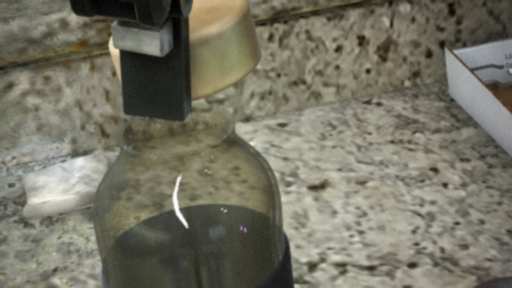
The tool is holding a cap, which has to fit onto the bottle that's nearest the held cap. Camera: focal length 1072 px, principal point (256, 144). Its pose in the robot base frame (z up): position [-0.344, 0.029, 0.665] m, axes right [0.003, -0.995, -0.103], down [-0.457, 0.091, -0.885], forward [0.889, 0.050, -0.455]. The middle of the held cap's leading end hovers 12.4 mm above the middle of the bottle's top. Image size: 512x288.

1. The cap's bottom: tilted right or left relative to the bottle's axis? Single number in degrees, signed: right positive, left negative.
9

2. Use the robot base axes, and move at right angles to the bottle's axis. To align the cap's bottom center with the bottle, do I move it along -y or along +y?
+y

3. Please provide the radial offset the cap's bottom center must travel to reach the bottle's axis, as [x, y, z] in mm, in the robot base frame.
[-15.1, 7.1, 0.0]

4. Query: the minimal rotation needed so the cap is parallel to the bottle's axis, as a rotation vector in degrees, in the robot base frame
[9, -2, 0]

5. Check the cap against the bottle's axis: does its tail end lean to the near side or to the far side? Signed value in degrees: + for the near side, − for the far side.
-3

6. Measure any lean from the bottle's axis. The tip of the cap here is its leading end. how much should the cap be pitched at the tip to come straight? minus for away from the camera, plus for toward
-3°

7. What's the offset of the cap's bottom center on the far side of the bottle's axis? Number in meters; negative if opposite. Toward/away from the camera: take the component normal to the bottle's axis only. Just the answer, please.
0.0141

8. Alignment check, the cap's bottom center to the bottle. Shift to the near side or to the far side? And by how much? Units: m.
0.0141 m to the near side

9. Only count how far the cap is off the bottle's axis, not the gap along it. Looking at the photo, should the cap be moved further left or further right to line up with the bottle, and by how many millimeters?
Further left, 8.9 mm

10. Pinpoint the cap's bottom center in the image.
(194, 75)

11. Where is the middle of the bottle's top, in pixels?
(176, 128)

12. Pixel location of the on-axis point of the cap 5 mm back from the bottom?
(190, 62)

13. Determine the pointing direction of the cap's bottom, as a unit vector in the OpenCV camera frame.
[0.26, 0.87, 0.41]

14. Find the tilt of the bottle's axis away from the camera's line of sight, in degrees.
64

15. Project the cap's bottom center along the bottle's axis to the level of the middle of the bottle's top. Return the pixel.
(199, 107)

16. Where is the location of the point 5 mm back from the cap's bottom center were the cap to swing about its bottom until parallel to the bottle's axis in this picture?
(192, 62)
